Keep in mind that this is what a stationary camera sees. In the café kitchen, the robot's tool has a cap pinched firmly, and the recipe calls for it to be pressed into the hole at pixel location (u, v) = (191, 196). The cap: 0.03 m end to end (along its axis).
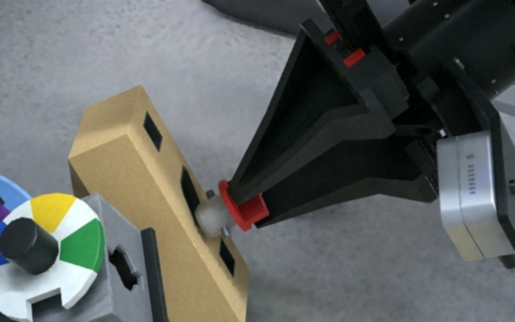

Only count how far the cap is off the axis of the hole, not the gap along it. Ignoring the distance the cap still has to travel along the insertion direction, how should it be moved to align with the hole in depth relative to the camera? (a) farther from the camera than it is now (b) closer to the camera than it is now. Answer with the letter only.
a
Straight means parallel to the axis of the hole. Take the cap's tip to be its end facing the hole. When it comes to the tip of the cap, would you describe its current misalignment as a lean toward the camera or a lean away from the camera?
Toward
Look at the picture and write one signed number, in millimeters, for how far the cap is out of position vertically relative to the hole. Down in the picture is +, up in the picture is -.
+13.7 mm
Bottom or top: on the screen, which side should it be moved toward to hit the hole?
top
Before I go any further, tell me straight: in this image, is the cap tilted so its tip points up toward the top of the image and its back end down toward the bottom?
No
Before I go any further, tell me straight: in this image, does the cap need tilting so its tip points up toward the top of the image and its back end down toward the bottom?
Yes
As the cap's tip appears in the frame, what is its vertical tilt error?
Tip tilted down
